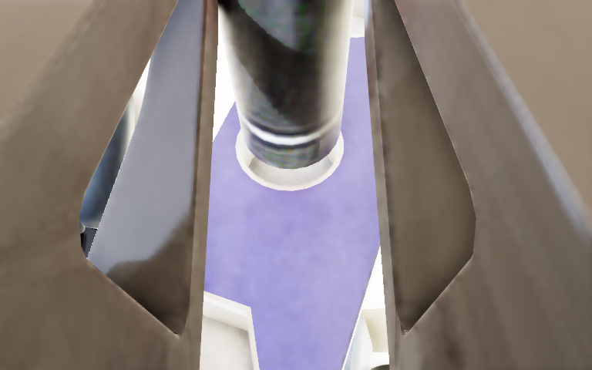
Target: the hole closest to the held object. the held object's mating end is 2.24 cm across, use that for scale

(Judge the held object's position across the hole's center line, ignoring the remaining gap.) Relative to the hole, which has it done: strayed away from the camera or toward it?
toward
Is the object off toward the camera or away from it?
toward
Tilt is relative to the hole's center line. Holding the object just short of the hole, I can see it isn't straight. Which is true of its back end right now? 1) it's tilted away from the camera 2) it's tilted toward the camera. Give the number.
2
